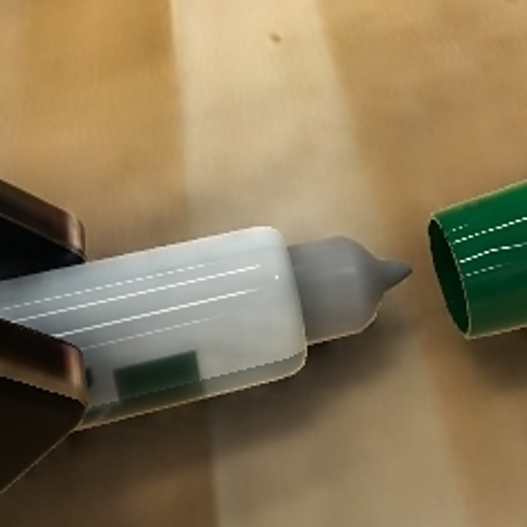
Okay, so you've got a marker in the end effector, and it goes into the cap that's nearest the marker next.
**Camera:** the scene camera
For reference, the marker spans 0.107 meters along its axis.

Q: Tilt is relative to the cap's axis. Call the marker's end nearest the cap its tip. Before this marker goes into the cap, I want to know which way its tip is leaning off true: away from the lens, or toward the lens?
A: Away from the lens
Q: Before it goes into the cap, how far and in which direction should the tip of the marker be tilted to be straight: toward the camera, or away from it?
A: 4.2° toward the camera
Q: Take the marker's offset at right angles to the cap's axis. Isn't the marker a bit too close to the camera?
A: No
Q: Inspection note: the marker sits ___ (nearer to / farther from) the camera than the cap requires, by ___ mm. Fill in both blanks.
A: Farther from, 4.4 mm
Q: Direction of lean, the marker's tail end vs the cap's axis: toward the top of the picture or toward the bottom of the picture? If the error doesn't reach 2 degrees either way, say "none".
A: up
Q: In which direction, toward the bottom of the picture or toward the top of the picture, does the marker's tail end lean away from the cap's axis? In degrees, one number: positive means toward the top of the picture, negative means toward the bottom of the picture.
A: 2.8
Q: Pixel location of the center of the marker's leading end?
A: (411, 268)
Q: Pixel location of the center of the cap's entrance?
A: (448, 275)
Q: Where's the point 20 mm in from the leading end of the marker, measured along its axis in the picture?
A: (250, 305)
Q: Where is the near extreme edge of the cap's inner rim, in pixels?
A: (459, 272)
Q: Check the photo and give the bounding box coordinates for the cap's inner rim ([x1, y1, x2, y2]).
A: [429, 219, 468, 333]
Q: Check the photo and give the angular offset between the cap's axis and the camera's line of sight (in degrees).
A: 78.9
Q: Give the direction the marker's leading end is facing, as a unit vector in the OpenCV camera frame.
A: [0.96, -0.16, 0.23]
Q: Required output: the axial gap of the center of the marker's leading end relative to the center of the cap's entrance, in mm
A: 3.3
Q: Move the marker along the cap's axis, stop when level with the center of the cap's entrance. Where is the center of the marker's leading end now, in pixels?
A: (436, 261)
